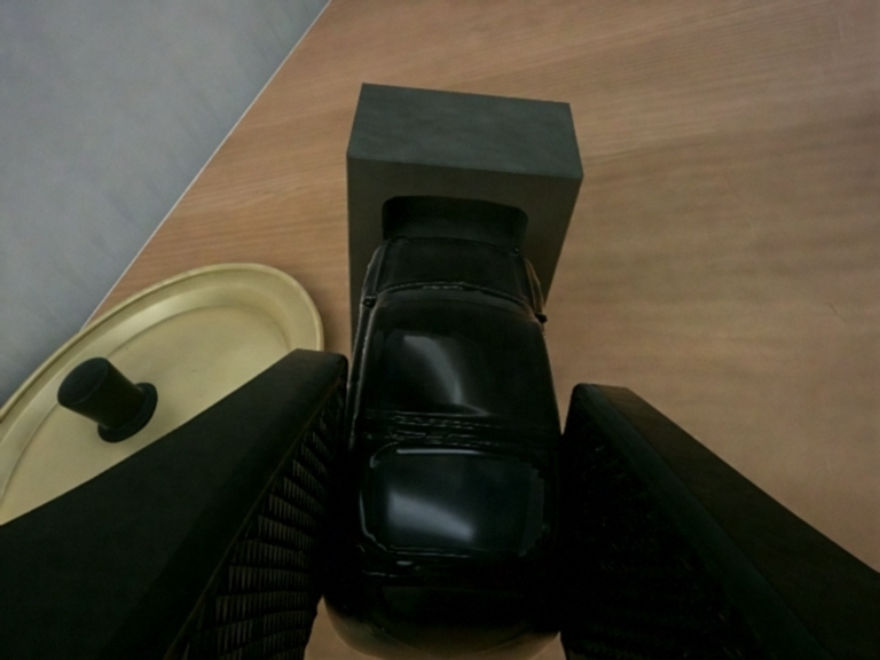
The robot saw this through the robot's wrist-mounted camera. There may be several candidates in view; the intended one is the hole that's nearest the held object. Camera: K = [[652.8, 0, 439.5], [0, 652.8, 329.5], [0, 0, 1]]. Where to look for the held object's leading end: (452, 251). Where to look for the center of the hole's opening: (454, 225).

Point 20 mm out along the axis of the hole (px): (452, 297)
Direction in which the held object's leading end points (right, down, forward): [0.03, -0.68, 0.74]
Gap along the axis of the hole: 13.8 mm
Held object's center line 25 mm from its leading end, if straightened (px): (448, 361)
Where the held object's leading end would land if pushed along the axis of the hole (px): (453, 204)
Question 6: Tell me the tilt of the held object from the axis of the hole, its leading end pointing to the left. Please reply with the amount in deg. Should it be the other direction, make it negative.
0
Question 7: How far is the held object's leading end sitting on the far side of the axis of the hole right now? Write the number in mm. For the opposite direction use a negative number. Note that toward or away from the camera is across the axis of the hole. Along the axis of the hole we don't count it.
-5.2
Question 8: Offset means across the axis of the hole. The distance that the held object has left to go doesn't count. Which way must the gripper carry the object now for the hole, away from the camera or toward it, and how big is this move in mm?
Away from the camera, 5.2 mm.
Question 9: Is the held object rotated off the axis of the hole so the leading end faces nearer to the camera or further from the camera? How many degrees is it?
Further, 5 degrees
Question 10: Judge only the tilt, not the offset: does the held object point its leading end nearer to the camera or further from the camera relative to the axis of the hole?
Further
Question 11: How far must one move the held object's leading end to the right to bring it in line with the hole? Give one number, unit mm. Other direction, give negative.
0.2
